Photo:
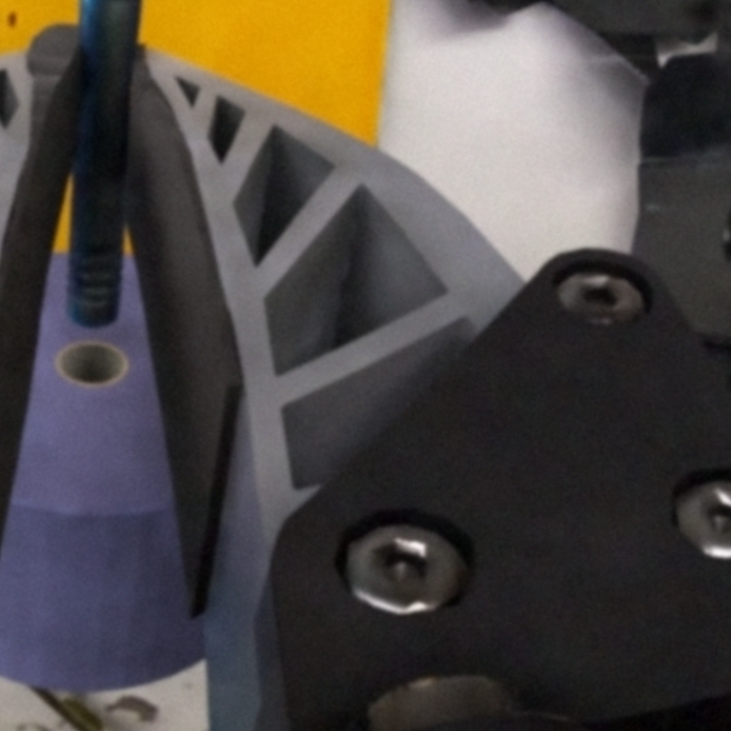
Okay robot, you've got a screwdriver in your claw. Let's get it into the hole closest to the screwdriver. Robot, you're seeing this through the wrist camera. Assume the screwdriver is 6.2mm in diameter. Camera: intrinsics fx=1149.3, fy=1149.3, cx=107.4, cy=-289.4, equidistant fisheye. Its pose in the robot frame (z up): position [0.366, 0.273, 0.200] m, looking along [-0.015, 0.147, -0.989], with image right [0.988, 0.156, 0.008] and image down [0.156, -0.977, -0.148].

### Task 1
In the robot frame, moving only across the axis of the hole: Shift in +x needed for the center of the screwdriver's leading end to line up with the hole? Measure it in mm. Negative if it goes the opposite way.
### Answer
0.3
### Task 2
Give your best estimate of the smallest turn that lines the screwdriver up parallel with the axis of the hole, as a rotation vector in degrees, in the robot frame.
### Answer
[-5, 0, 0]
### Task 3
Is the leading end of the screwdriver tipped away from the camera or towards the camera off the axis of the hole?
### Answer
Away
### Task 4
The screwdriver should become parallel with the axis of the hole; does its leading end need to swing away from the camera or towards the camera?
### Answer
Towards
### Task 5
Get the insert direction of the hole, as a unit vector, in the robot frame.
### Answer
[0.10, -0.95, -0.29]
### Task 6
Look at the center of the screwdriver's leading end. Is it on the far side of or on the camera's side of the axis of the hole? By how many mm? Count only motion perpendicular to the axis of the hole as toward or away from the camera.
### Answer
Far side, 0.3 mm
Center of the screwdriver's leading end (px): (92, 313)
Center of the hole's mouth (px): (91, 363)
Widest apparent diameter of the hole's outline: 64 px
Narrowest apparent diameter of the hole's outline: 39 px
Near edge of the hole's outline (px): (90, 383)
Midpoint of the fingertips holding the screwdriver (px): (103, 128)
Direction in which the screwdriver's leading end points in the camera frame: [-0.05, 0.97, 0.23]
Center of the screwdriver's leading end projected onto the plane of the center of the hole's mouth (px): (89, 361)
